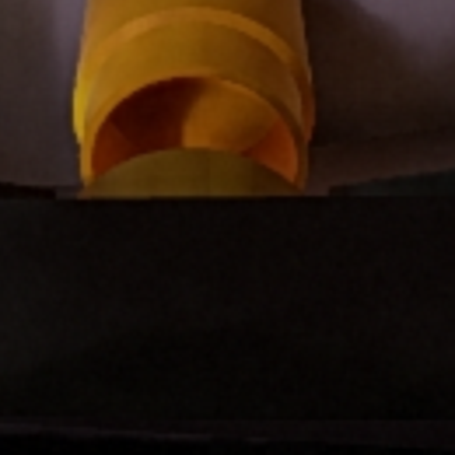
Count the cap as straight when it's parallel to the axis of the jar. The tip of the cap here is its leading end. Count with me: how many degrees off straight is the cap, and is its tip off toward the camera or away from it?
9 degrees, away from the camera.
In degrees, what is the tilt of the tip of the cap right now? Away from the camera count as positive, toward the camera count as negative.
+9°
